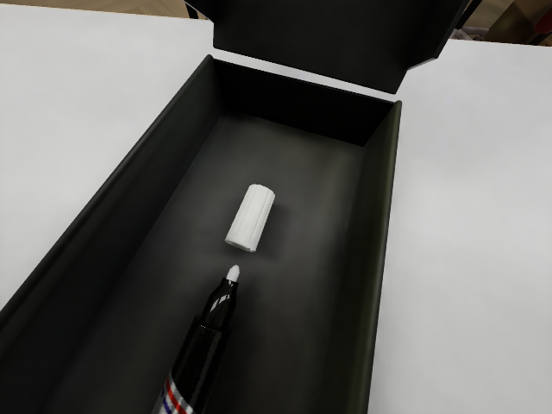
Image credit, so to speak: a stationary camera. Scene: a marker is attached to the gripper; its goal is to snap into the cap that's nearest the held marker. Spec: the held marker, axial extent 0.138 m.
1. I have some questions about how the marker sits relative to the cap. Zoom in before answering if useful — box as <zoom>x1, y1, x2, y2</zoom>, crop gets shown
<zoom>170, 200, 300, 330</zoom>
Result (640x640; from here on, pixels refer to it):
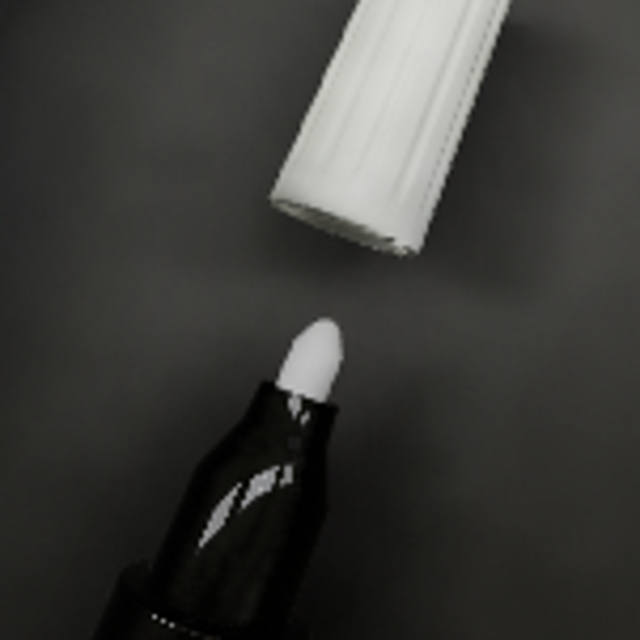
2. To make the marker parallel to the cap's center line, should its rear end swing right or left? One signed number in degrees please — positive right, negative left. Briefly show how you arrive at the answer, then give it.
Leading end at (330, 318)
20 mm back along its center line: (224, 584)
If it were straight, that would be at (225, 583)
The difference has a component of 0.5 px left
At about 13.42 px/mm, that's 0.5 / 13.42 = 0.0 mm
Its rear end leans asin(0.0 / 20) = 0° that way
Answer: 0
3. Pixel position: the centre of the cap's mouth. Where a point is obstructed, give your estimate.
(343, 229)
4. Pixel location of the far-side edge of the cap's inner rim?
(341, 236)
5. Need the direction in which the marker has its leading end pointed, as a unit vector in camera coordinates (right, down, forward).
[0.32, -0.88, 0.36]
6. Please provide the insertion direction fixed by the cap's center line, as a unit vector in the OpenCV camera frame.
[0.32, -0.88, 0.36]
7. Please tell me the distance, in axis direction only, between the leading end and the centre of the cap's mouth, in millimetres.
7.1 mm
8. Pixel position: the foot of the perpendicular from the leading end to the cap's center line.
(309, 311)
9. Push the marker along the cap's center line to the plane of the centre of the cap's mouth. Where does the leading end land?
(363, 236)
